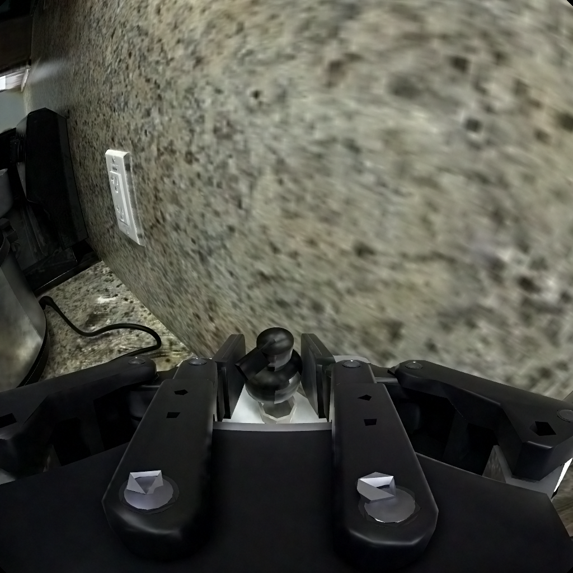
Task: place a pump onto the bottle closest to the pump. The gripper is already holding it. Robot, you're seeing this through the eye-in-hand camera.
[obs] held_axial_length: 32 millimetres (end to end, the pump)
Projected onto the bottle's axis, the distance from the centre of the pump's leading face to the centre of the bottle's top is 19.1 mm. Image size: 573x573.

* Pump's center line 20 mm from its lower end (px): (274, 356)
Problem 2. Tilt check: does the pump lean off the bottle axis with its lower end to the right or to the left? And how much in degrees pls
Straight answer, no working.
1° right
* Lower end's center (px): (272, 381)
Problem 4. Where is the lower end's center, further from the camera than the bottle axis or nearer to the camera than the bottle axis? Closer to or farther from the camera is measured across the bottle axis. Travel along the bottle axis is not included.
Further
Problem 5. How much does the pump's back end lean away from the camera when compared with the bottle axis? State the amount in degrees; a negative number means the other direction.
0
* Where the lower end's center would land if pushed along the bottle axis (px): (270, 399)
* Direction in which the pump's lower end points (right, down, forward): [-0.07, 0.77, 0.64]
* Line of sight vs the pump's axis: 31°
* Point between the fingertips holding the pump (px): (273, 360)
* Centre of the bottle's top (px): (277, 403)
